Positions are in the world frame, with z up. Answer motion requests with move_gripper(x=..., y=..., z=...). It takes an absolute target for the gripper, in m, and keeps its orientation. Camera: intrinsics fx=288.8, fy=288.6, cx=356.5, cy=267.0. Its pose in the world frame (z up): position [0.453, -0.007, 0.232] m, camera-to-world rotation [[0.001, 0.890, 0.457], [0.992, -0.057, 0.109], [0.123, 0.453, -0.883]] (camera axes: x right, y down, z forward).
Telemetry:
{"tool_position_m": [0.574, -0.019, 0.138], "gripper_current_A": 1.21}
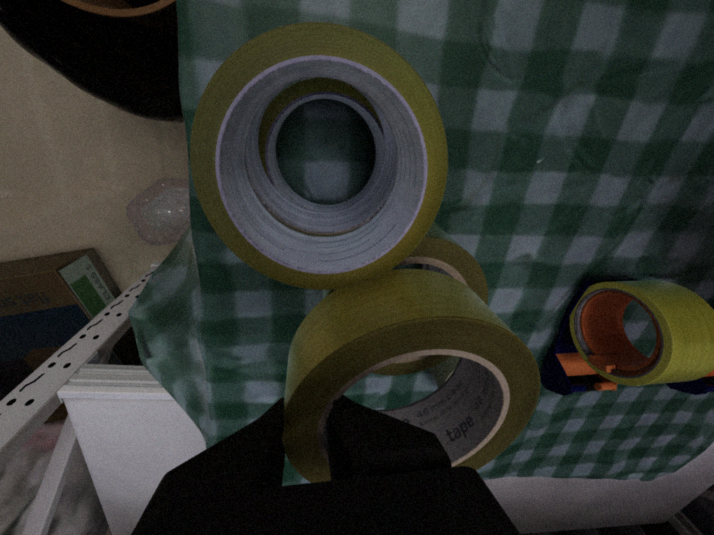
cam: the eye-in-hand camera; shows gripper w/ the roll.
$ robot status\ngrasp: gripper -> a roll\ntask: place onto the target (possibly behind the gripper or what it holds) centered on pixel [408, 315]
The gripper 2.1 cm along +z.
move_gripper(x=0.574, y=-0.019, z=0.159)
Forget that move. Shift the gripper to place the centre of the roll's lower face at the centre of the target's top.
move_gripper(x=0.569, y=-0.002, z=0.105)
